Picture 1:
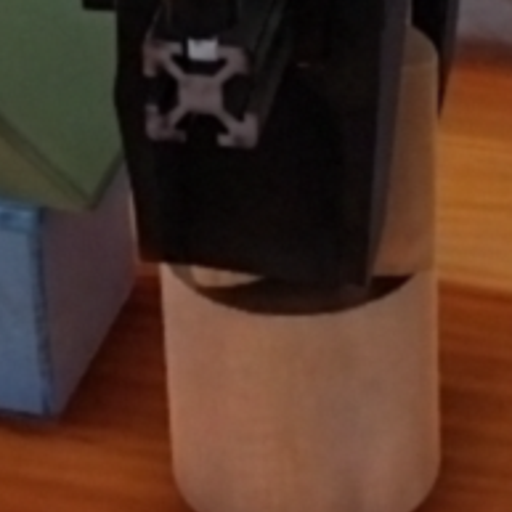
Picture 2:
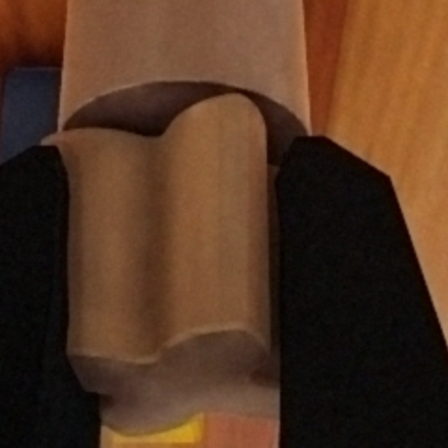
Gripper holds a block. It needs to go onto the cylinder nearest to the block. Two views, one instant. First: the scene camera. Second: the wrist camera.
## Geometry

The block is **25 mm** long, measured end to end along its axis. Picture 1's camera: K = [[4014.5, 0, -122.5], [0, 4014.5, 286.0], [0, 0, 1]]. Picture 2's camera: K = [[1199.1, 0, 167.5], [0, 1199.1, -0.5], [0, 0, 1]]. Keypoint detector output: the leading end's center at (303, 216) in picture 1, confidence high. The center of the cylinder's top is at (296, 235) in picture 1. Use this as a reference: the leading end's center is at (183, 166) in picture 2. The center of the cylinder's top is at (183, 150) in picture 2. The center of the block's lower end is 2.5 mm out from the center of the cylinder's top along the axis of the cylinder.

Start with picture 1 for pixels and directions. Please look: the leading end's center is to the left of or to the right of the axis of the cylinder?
right
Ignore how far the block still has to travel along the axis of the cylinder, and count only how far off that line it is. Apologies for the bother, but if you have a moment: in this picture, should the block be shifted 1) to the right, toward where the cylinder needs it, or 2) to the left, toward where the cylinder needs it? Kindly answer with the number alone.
2
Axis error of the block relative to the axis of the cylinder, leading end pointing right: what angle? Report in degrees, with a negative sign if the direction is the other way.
-1
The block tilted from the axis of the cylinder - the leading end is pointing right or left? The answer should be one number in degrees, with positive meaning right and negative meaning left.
-1
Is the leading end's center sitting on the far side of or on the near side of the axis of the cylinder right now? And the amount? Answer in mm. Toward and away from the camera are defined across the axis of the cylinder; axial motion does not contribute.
0 mm
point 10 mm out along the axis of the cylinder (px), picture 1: (293, 155)
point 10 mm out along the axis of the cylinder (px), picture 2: (183, 231)
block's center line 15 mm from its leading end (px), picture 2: (180, 292)
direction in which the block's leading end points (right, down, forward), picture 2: [0.03, -0.79, 0.61]
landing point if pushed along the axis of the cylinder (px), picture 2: (183, 147)
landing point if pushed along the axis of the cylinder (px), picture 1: (303, 236)
